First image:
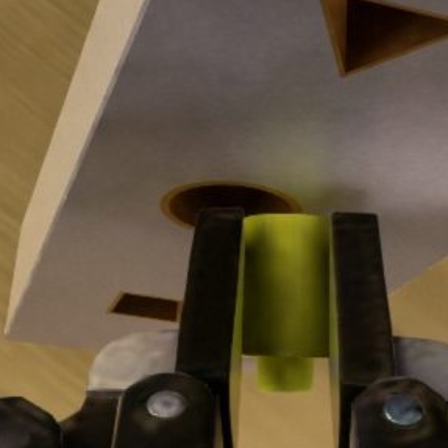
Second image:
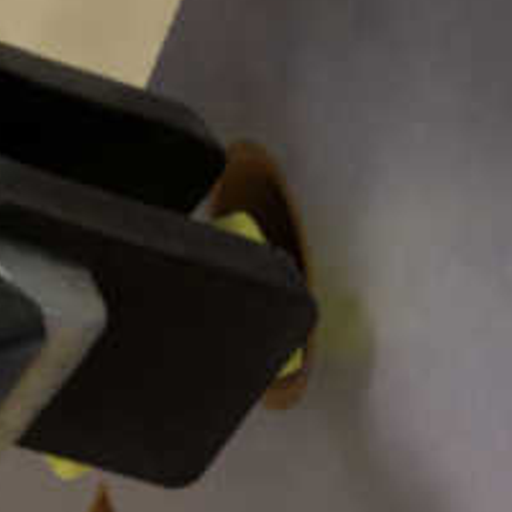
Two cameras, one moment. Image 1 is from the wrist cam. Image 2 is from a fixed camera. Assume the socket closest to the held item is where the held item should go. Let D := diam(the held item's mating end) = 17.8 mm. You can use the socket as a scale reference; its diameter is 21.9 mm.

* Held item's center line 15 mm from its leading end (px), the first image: (287, 311)
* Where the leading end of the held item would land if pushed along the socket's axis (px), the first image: (289, 196)
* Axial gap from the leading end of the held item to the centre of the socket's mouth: 0.4 cm
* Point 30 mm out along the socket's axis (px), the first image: (219, 381)
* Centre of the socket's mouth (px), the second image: (260, 275)
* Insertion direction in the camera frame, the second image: [0.86, -0.12, 0.50]
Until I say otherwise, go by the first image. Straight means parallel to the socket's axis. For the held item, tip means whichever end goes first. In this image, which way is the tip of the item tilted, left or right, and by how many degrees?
Left, 2 degrees
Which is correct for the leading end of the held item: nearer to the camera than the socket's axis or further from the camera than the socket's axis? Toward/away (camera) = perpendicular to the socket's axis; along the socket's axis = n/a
Nearer
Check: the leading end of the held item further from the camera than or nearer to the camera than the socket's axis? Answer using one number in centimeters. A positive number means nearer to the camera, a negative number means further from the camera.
0.8
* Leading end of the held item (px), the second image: (268, 290)
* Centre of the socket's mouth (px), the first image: (231, 210)
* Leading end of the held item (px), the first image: (288, 220)
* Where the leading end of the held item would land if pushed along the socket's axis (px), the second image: (313, 283)
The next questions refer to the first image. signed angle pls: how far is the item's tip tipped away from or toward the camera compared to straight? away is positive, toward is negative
-14°
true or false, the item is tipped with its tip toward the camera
true
